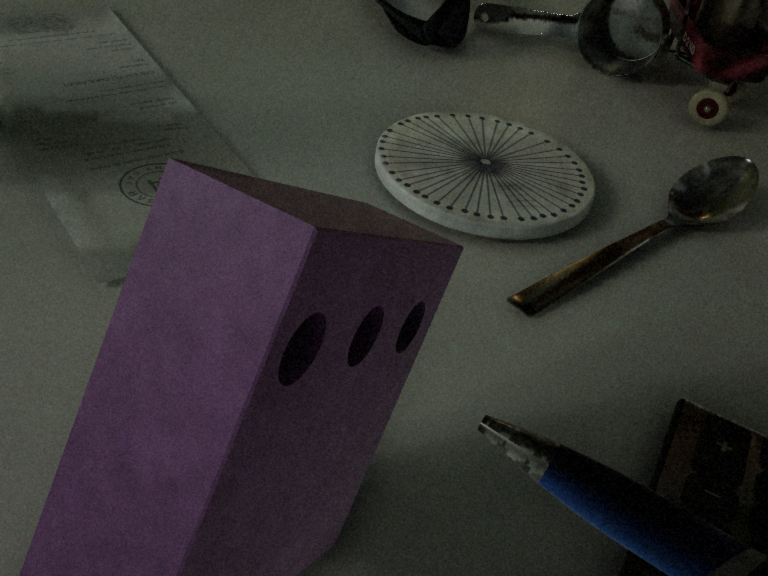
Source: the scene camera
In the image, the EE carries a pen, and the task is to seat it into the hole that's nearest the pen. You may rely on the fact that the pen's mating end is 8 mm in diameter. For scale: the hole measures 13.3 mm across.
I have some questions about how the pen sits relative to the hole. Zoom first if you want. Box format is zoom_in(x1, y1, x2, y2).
zoom_in(260, 136, 700, 576)
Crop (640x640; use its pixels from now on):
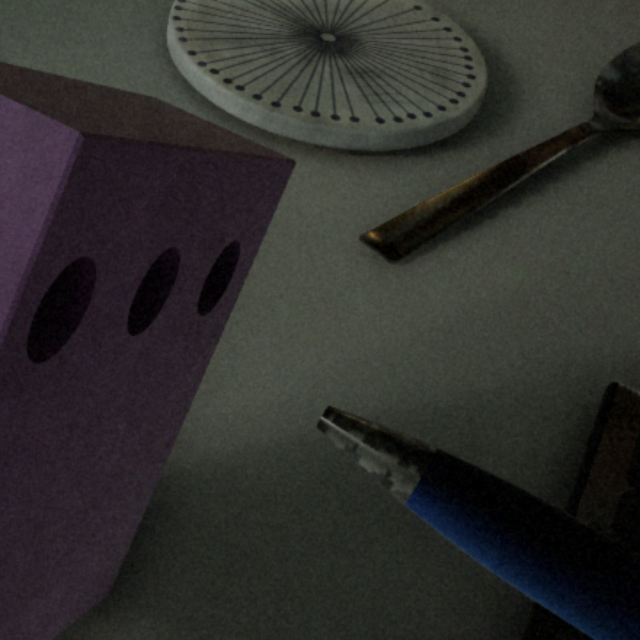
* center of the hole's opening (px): (154, 291)
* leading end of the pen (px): (322, 416)
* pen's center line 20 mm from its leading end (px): (459, 500)
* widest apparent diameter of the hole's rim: 99 px
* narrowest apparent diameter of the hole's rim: 31 px
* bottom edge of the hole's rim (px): (131, 335)
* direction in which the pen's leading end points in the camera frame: [-0.83, -0.49, 0.26]
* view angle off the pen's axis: 86 deg
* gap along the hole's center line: 27.0 mm
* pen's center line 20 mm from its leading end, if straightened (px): (465, 491)
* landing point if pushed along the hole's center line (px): (148, 324)
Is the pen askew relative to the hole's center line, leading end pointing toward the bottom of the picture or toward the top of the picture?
up
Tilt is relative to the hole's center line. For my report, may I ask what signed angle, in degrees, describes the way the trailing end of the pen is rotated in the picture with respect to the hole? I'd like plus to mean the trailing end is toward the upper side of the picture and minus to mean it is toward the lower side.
-4°
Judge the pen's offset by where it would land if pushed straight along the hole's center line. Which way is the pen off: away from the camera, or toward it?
away
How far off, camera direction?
4.5 mm too far from the camera.
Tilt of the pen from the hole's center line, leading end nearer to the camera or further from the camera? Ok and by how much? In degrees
4 deg nearer
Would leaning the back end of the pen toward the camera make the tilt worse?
No
